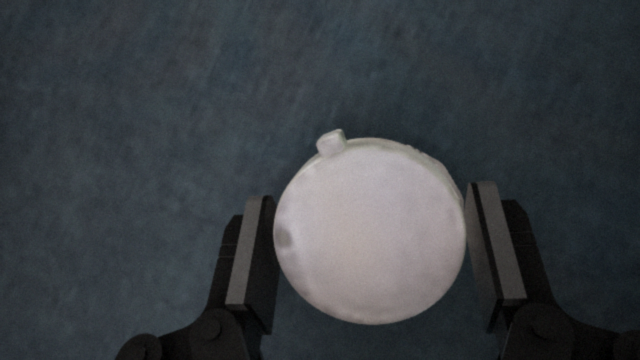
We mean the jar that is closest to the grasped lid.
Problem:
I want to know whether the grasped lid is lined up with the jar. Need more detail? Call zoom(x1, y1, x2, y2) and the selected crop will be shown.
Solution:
zoom(230, 20, 570, 360)
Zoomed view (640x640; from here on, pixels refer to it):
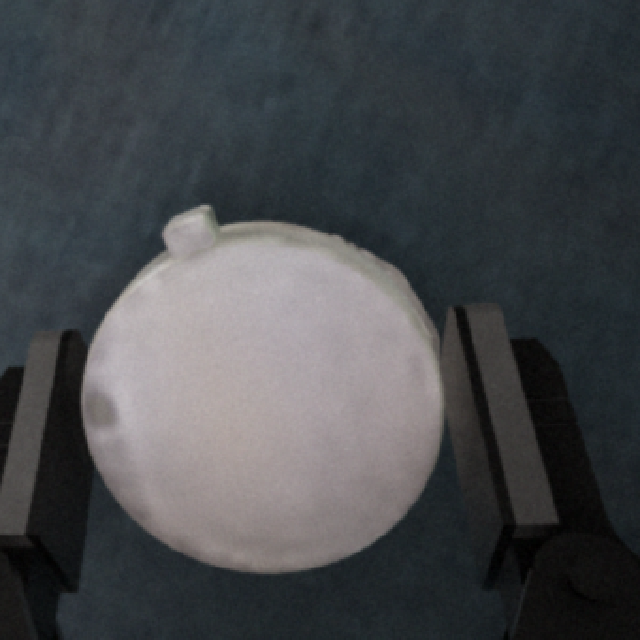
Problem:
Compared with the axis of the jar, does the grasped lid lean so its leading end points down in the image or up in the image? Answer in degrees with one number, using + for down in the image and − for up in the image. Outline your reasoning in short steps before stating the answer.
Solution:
Leading end at [260, 383]
10 mm back along its center line: [257, 408]
If it were straight, that would be at [258, 394]
The difference has a component of 14.2 px down in the image
At about 6.69 px/mm, that's 14.2 / 6.69 = 2.1 mm
Its tail end leans asin(2.1 / 10) = 12° that way, so its leading end points up in the image
Answer: -12
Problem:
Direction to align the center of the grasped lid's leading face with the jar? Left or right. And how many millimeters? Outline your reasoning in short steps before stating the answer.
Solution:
Leading end at [260, 383], jar at [295, 372]
Gap along the axis ≈ 17.3 mm
Pushed straight on, it lands at [264, 368]
Its miss has a component of 31.4 px left
Scale that way ≈ 5.58 px/mm
Offset = 31.4 / 5.58 = 5.6 mm
Answer: Right, 5.6 mm
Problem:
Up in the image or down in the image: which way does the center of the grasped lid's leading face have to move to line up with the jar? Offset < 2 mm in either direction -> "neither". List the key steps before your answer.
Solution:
Leading end at [260, 383], jar at [295, 372]
Gap along the axis ≈ 17.3 mm
Pushed straight on, it lands at [264, 368]
Its miss has a component of 3.0 px up in the image
Scale that way ≈ 5.49 px/mm
Offset = 3.0 / 5.49 = 0.5 mm
Answer: neither
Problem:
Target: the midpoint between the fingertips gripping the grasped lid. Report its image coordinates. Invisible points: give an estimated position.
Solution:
[260, 358]
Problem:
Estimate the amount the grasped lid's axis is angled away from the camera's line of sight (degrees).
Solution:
22°
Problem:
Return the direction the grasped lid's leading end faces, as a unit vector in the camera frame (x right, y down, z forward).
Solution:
[0.15, -0.27, 0.95]
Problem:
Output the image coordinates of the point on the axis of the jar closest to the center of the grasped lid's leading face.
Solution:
[296, 387]
